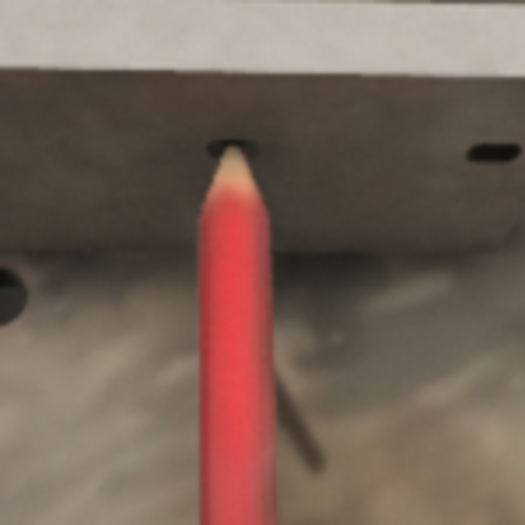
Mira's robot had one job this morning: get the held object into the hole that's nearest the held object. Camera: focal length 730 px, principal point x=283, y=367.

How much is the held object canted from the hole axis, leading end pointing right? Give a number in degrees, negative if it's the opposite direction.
-1
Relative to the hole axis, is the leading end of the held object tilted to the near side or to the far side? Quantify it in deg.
2 degrees to the near side
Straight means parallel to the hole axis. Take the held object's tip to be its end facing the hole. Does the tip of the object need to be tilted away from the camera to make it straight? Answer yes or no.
yes
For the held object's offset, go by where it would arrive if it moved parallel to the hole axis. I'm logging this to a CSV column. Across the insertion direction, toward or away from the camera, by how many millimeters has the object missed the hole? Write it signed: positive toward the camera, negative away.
4.6
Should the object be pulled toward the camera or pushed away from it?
pushed
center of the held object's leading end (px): x=233, y=148
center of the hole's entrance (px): x=233, y=149
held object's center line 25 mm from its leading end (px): x=235, y=269
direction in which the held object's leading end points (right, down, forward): [-0.04, -0.96, 0.29]
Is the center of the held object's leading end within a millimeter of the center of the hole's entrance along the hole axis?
no
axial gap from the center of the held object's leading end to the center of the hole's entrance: 3.0 mm
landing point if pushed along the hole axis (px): x=233, y=134
